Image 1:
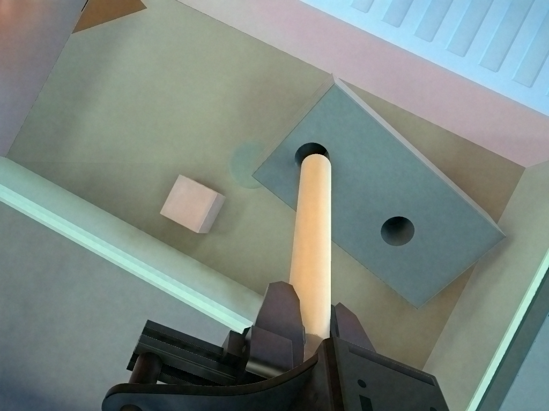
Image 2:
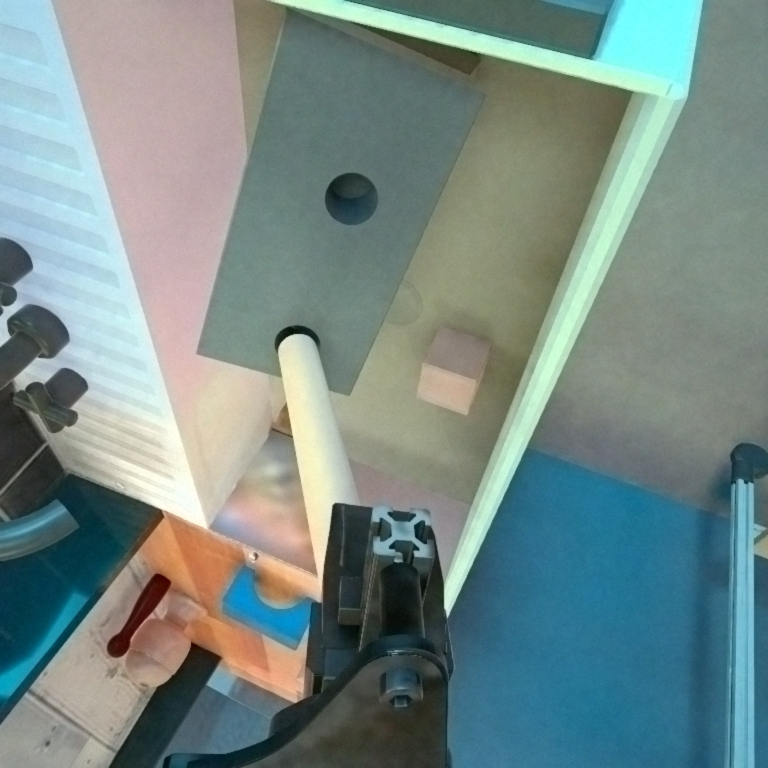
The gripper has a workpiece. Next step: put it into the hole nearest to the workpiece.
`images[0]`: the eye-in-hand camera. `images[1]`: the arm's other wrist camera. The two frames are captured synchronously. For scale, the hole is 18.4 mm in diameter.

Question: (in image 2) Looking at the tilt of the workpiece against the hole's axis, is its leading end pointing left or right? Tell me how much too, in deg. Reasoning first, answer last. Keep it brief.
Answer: Leading end at [297, 350]
50 mm back along its center line: [316, 430]
If it were straight, that would be at [289, 436]
The difference has a component of 26.8 px right
At about 3.14 px/mm, that's 26.8 / 3.14 = 8.5 mm
Its rear end leans asin(8.5 / 50) = 10° that way, so its leading end points left
=> left, 10°
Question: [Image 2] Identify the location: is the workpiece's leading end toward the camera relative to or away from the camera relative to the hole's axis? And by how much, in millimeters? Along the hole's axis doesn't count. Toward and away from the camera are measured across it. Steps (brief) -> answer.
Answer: Image 2: leading end at [297, 350], hole at [297, 345]
Image 1: leading end at [316, 166], hole at [312, 159]
Let g be the gap along the axis, d the offset away from image 2's camera, and s the offset to the right in image 2
s ≈ 0.2 mm
In image 2 it looks 2.0 mm out along the axis: 0.55 g + 0.84 d = 2.0
In image 1 it looks 3.7 mm out along the axis: 0.32 g - 0.49 d + 0.81 s = 3.7
Solving: g = 7.3 mm, d = -2.4 mm
=> toward, 2.4 mm
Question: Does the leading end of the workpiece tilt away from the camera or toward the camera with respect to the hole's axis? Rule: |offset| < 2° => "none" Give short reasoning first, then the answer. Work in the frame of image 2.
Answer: Leading end at [297, 350]
50 mm back along its center line: [316, 430]
If it were straight, that would be at [289, 436]
The difference has a component of 6.9 px toward the camera
At about 2.35 px/mm, that's 6.9 / 2.35 = 2.9 mm
Its rear end leans asin(2.9 / 50) = 3° that way, so its leading end points away from the camera
=> away
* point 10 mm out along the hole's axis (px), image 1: [312, 165]
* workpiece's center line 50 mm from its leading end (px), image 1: [314, 224]
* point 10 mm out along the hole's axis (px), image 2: [296, 359]
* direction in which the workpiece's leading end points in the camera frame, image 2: [-0.24, -0.56, 0.80]
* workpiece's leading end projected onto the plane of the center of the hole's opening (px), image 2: [298, 340]
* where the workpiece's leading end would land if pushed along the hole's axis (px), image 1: [315, 161]
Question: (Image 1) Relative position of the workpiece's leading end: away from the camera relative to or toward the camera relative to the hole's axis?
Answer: away
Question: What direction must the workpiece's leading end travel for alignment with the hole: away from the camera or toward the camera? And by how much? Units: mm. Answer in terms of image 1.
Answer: toward, 1.5 mm
